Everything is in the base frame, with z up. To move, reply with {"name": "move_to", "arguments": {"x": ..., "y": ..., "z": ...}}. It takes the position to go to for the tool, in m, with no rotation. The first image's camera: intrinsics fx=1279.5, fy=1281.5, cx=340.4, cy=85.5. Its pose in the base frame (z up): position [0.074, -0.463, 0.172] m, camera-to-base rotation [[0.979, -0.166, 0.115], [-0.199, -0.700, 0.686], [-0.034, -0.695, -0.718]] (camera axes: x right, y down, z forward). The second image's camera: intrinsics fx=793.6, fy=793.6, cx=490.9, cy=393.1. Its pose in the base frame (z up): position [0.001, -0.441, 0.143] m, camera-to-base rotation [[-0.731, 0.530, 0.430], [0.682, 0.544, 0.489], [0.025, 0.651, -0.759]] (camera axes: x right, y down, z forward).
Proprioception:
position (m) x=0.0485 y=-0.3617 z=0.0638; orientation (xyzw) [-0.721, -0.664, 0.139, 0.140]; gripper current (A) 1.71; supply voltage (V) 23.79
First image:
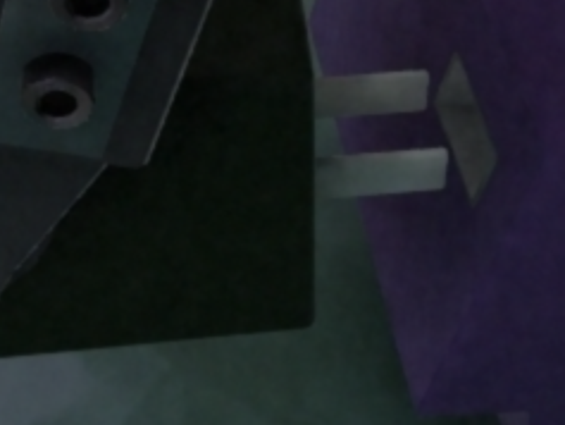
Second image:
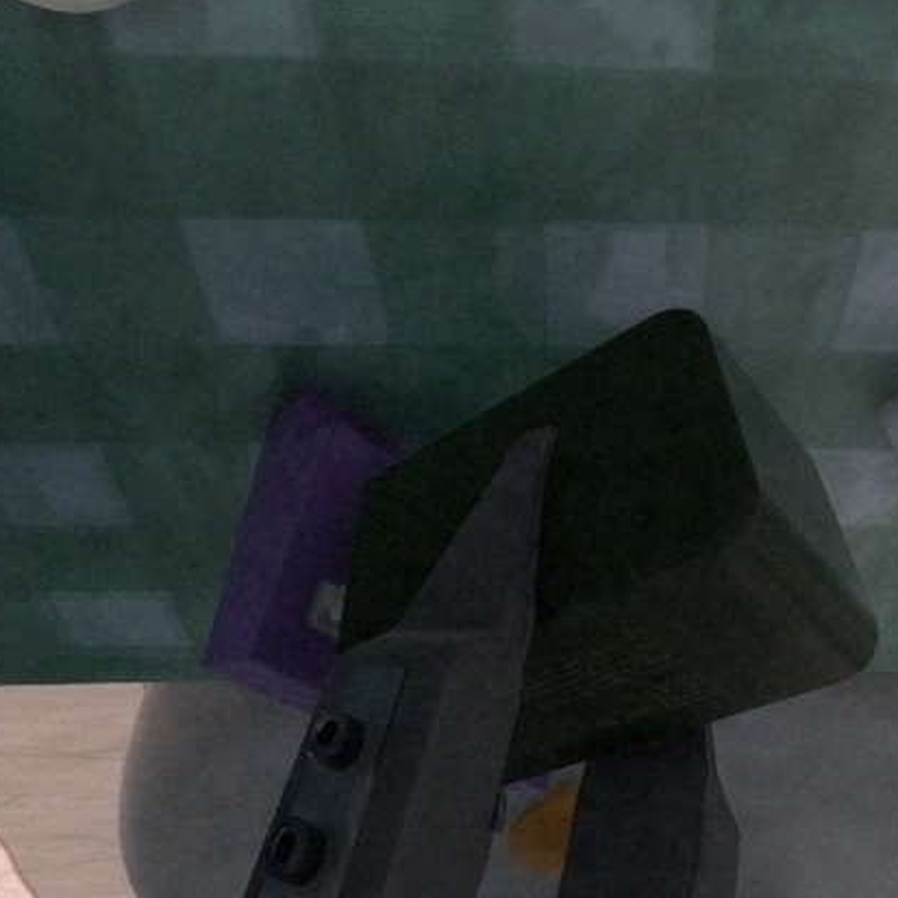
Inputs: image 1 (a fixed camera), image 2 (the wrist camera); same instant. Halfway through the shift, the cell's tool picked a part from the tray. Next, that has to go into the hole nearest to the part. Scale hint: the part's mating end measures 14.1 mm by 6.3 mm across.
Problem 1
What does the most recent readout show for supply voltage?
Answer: 23.79 V
